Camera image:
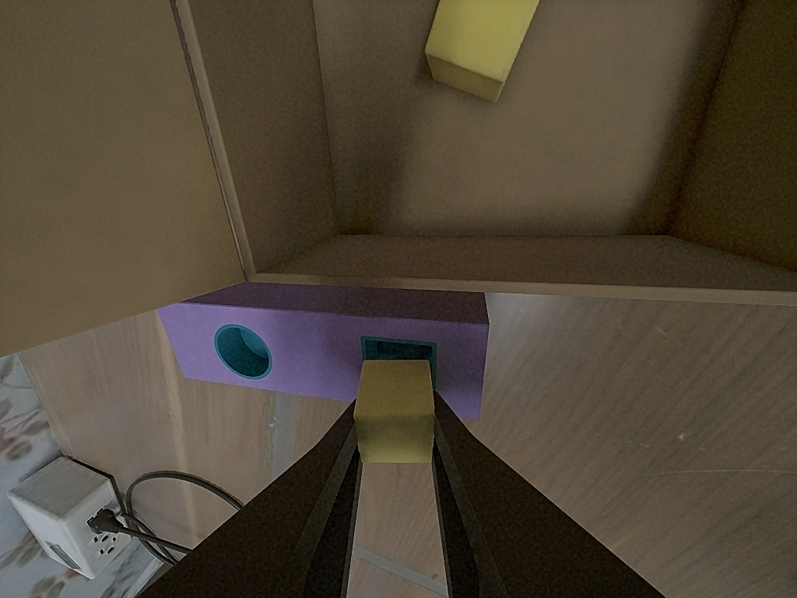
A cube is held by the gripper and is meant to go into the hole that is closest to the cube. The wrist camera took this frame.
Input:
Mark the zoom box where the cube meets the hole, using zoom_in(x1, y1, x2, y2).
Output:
zoom_in(330, 310, 500, 480)
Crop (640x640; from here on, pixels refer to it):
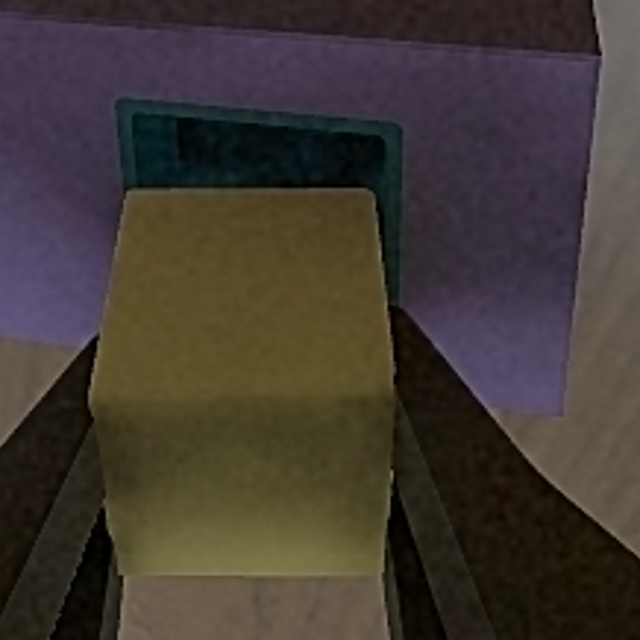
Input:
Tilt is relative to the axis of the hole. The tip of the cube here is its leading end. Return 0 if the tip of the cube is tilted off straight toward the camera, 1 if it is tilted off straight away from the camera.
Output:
0
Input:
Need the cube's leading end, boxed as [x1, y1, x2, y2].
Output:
[125, 184, 374, 355]
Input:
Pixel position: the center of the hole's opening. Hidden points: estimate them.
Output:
(259, 230)
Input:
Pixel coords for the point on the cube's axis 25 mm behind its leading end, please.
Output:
(245, 488)
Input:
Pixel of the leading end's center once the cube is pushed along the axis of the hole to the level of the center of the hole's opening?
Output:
(261, 247)
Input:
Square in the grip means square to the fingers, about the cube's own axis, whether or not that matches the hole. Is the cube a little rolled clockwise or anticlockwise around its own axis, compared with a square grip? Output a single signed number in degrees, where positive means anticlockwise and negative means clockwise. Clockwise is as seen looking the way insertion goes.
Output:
0
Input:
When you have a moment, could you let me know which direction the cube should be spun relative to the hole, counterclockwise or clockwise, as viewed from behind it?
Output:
Counterclockwise
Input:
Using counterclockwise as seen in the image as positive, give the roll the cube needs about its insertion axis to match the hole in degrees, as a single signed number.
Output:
2
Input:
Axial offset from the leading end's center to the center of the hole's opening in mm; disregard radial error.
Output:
4.8 mm
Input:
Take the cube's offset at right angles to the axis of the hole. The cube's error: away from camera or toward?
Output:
Away from the camera.
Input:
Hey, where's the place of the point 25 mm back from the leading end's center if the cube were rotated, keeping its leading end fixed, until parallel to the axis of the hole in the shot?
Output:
(187, 463)
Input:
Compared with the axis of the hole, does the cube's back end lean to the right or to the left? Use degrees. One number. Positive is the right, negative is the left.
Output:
+13
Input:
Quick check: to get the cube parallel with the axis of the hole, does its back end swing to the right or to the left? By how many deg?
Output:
left, 13 degrees
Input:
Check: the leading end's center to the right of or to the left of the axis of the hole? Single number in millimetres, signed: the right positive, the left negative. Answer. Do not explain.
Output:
+0.9
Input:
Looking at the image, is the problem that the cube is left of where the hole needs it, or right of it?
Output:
It's right of it.
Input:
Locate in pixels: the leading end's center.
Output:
(252, 275)
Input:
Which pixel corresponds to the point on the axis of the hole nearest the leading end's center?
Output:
(249, 258)
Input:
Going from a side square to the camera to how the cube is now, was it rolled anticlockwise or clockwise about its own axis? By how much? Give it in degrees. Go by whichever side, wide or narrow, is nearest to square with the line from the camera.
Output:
anticlockwise, 2 degrees
